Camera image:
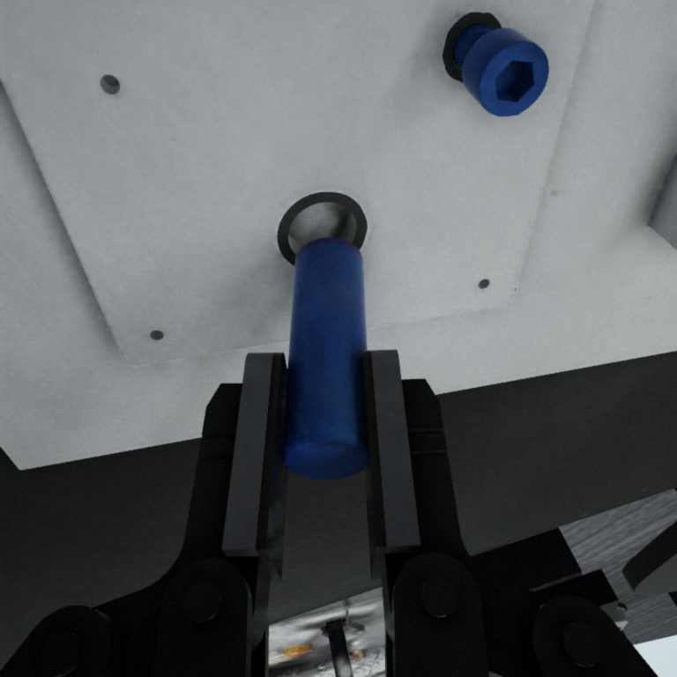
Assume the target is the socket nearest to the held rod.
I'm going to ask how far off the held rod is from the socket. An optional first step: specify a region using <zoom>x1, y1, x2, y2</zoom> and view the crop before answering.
<zoom>160, 140, 540, 520</zoom>
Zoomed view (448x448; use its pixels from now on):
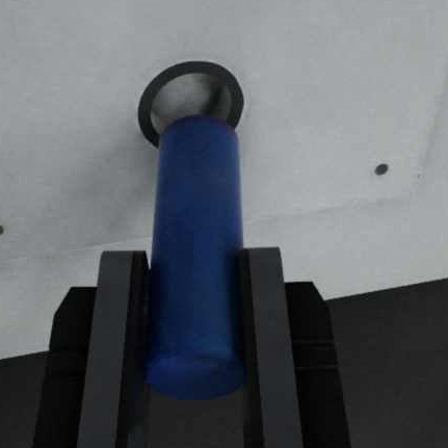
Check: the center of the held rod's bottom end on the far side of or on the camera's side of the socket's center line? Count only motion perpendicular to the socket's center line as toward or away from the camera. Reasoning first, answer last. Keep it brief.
Leading end at (199, 144), socket at (192, 111)
Gap along the axis ≈ 5.6 mm
Pushed straight in, it lands at (193, 128)
Its miss has a component of 16.7 px away from the camera
Scale that way ≈ 4.04 px/mm
Offset = 16.7 / 4.04 = 4.1 mm
Answer: Far side
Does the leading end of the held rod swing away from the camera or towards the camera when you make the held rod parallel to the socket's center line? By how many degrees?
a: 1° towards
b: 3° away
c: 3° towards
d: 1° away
b
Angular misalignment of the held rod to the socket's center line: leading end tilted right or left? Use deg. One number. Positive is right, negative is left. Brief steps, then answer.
Leading end at (199, 144)
50 mm back along its center line: (197, 369)
If it were straight, that would be at (266, 343)
The difference has a component of 74.8 px left
At about 6.74 px/mm, that's 74.8 / 6.74 = 11.1 mm
Its back end leans asin(11.1 / 50) = 13° that way, so its leading end points right
Answer: +13
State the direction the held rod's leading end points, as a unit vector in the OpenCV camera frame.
[0.00, -0.77, 0.64]
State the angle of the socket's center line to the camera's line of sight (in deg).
35
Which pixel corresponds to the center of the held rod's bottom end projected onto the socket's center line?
(197, 126)
